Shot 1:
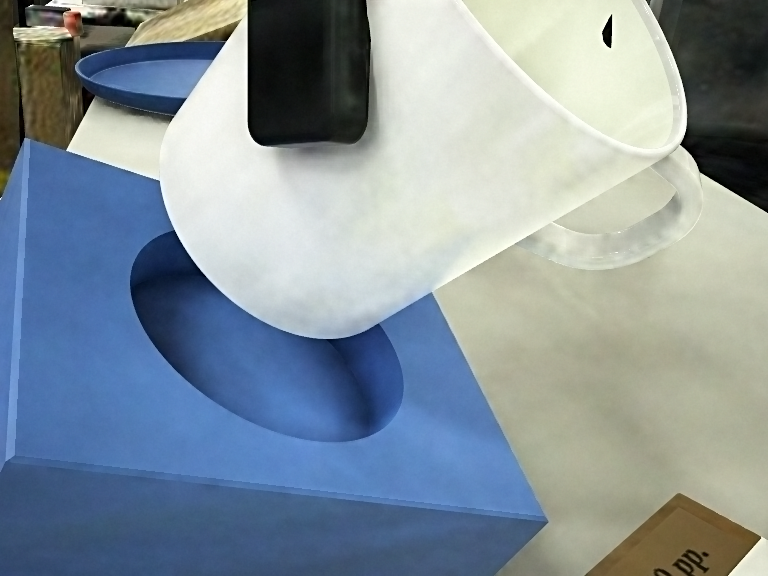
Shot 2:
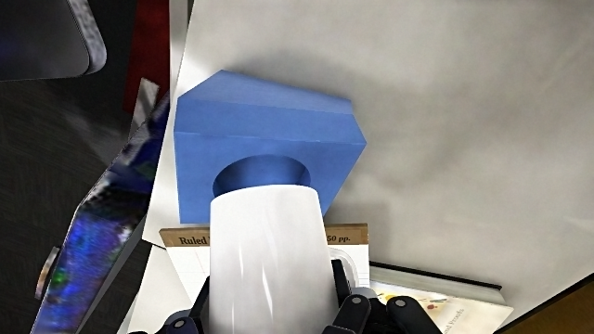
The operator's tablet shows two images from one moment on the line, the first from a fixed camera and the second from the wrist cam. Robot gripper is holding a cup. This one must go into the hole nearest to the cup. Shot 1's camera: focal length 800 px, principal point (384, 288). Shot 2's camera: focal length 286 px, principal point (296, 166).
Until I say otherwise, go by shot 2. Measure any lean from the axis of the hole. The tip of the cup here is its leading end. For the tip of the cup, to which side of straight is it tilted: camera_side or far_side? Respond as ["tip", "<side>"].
["tip", "camera_side"]
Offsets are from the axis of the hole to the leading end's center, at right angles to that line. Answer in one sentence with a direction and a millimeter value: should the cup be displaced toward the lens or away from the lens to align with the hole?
It should be displaced 16 mm away from the lens.
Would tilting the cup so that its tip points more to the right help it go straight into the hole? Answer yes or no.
no
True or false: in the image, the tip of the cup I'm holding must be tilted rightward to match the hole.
False
